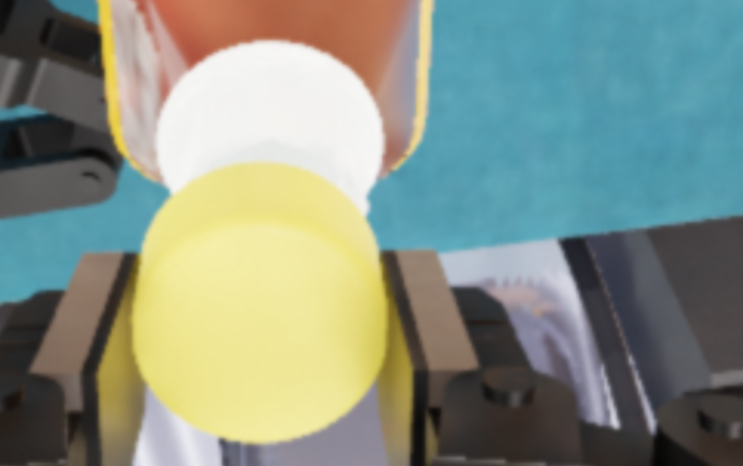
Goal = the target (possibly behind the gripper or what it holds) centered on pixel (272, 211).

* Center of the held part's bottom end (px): (260,272)
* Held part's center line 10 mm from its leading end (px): (260,308)
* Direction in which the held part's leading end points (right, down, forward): [-0.05, -0.37, 0.93]
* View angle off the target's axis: 33°
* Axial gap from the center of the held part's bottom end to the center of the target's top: 8.1 mm
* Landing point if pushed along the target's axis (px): (260,236)
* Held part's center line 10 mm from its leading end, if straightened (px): (260,320)
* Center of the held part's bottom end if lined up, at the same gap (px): (272,246)
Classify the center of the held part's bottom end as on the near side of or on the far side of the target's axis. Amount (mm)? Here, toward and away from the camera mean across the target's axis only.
4.0 mm to the far side
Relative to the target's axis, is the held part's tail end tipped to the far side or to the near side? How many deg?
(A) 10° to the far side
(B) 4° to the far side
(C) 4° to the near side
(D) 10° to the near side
D
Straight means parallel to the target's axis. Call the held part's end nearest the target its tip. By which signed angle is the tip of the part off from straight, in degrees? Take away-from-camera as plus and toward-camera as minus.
+10°
